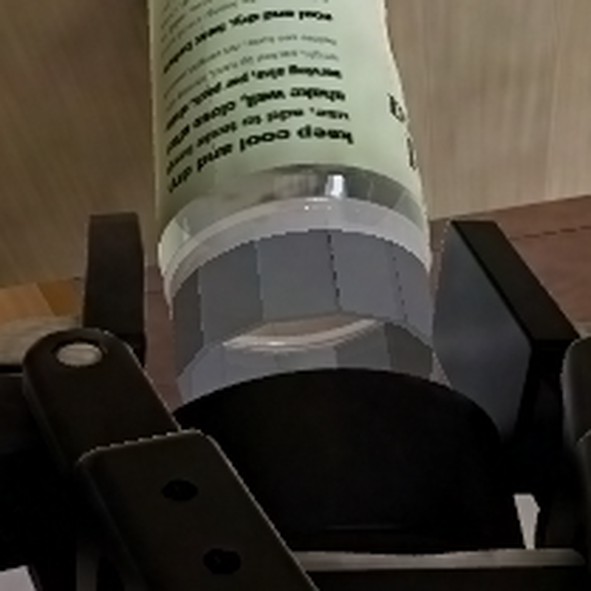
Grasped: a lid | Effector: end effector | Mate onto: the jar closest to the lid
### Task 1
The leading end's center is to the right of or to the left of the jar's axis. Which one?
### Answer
left
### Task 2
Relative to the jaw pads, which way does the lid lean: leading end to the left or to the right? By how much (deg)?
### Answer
0°
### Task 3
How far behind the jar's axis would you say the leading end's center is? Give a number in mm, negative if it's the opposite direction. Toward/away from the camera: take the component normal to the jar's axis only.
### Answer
-27.3
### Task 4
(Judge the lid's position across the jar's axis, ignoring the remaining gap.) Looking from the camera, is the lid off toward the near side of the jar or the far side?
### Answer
Near side
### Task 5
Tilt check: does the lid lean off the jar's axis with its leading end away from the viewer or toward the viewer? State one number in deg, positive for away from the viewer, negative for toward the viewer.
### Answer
6
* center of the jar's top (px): [311, 379]
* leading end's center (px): [310, 473]
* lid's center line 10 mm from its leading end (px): [319, 547]
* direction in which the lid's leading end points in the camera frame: [-0.06, -0.73, 0.68]
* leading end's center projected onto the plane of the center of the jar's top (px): [287, 293]
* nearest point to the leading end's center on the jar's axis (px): [333, 544]
